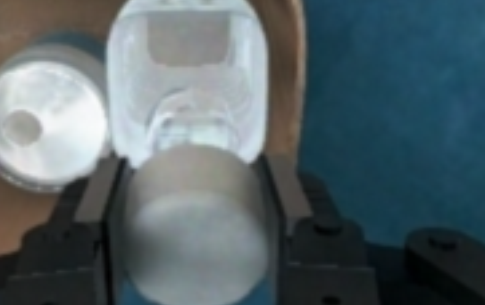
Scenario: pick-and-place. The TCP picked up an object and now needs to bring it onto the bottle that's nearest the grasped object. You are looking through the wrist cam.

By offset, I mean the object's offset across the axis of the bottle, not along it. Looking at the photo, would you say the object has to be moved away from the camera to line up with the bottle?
No

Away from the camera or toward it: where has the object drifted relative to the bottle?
Away from it

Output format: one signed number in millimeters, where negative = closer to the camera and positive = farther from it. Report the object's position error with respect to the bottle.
2.4

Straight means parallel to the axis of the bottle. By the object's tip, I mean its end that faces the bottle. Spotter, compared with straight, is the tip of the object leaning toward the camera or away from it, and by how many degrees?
Toward the camera, 9°

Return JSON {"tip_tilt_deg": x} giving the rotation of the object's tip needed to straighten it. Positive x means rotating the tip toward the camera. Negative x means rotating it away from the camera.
{"tip_tilt_deg": -9}

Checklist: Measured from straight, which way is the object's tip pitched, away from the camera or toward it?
The tip is pitched 9° toward the camera.
